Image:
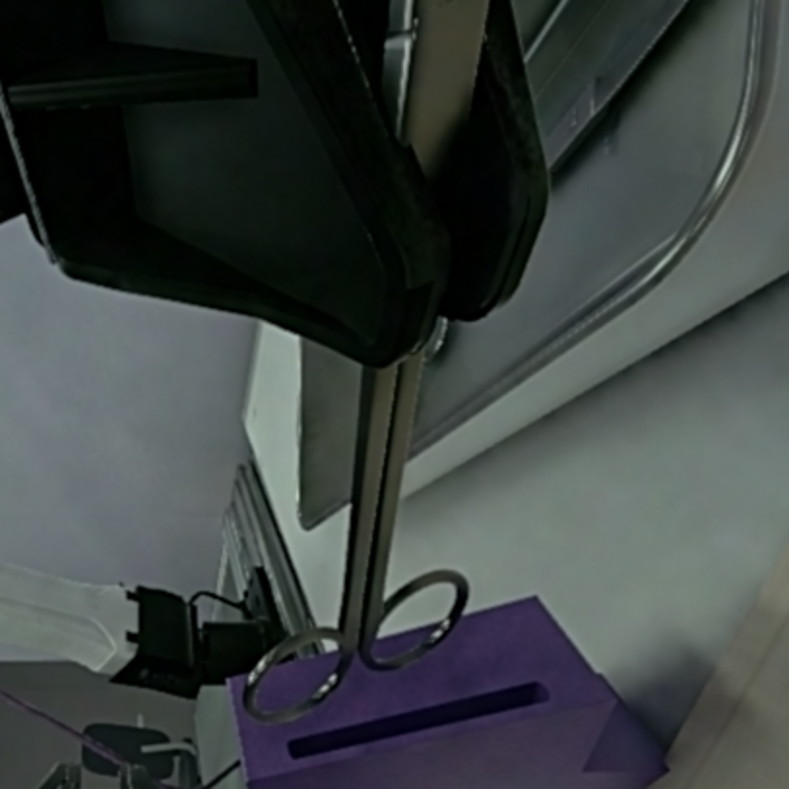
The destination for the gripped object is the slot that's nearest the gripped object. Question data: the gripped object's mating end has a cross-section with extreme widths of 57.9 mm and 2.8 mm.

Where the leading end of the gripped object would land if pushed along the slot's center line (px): x=353, y=705
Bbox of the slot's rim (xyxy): [285, 680, 554, 760]
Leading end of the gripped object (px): x=351, y=688
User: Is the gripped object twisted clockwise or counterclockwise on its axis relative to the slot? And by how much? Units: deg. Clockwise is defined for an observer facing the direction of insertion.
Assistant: Counterclockwise, 18°
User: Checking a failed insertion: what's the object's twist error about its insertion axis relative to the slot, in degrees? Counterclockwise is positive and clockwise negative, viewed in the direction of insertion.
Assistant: 18°
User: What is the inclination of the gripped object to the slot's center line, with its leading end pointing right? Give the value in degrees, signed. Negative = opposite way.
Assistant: -7
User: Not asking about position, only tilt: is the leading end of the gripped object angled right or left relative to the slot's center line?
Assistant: Left
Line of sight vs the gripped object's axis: 35°
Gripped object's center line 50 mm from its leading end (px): x=371, y=527
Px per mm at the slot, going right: 4.4
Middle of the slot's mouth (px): x=410, y=721
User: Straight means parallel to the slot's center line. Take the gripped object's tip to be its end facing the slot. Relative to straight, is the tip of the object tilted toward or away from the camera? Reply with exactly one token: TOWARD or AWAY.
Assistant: AWAY
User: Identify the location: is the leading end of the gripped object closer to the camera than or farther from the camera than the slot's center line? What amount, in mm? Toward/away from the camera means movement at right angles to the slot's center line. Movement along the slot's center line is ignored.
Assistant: Farther, 5.8 mm
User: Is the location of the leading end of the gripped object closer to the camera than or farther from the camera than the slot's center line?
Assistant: Farther
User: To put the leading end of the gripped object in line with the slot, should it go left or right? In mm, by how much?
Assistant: Right, 13.4 mm
